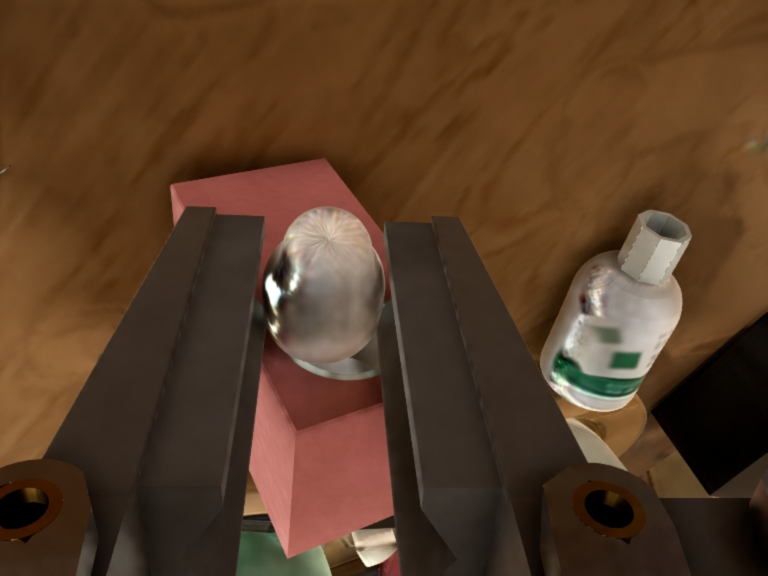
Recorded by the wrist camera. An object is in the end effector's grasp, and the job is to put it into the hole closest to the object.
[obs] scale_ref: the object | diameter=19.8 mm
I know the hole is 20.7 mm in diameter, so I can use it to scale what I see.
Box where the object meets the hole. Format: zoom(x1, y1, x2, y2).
zoom(140, 30, 550, 440)
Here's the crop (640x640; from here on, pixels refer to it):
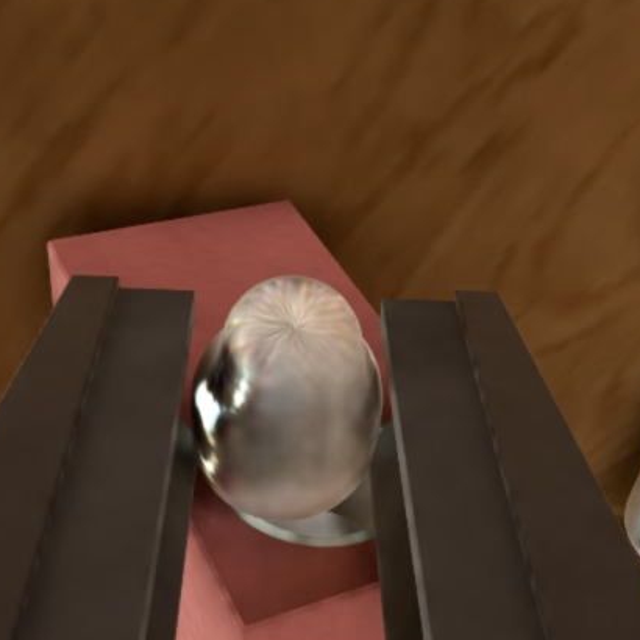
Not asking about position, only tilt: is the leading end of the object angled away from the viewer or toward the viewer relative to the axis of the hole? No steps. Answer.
away
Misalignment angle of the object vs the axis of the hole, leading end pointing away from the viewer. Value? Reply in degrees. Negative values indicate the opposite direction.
27
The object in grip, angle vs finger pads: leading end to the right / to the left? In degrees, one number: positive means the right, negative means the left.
-2
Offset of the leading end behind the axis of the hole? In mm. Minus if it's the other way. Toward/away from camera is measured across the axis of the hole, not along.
-0.4
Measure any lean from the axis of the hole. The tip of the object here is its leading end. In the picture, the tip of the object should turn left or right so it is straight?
right
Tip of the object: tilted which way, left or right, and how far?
2° to the left
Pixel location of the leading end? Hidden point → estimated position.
(283,441)
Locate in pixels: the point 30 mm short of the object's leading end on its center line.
(300,327)
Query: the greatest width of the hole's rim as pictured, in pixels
183 px
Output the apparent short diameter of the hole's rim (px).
129 px
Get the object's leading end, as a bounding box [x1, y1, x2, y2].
[195, 360, 371, 525]
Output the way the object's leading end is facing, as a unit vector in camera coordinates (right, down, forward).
[-0.13, 0.36, 0.93]
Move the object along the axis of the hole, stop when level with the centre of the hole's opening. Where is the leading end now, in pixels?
(281,467)
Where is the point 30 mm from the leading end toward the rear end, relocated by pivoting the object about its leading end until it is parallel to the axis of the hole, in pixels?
(304,209)
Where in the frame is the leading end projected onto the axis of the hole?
(323,442)
